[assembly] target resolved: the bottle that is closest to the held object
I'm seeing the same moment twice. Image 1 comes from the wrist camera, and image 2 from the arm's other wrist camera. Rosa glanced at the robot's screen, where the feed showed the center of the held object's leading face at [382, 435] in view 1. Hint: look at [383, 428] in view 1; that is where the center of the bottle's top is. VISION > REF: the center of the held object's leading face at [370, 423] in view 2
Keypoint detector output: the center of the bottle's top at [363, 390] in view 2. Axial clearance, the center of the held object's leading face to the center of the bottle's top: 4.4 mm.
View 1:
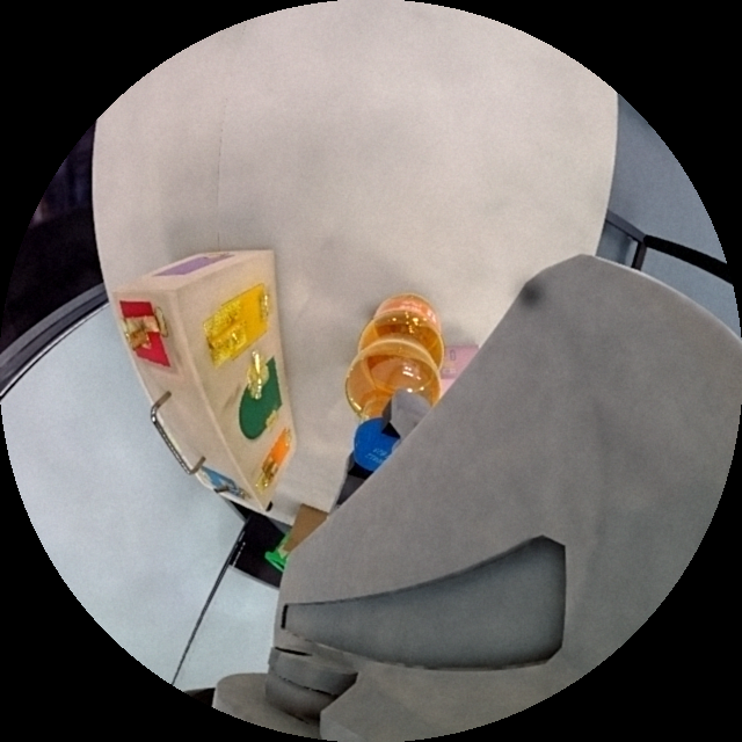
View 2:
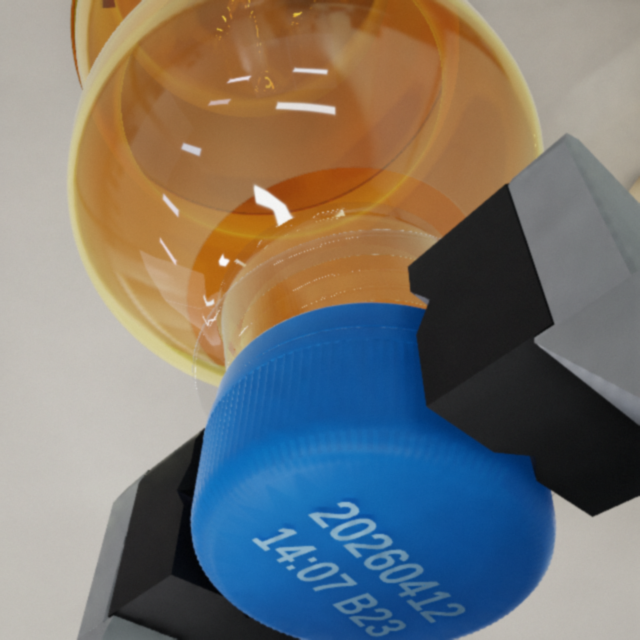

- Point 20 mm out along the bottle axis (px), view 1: [375, 459]
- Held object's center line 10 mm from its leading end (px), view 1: [383, 450]
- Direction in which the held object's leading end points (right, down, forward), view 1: [-0.01, -0.57, 0.82]
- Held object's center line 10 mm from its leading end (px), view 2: [370, 516]
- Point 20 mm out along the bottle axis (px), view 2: [417, 587]
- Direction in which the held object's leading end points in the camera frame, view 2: [0.06, -0.62, 0.78]
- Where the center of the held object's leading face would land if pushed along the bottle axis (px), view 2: [360, 388]
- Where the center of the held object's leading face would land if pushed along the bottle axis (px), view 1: [383, 429]
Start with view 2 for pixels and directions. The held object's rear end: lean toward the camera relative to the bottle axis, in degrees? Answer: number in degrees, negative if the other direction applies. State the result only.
6
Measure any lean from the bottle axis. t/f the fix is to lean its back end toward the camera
false
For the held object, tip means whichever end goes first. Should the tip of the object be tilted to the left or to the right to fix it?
The tip should be tilted to the left.
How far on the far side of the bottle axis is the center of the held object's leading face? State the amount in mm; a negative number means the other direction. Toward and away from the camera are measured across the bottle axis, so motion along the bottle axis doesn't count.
-0.3
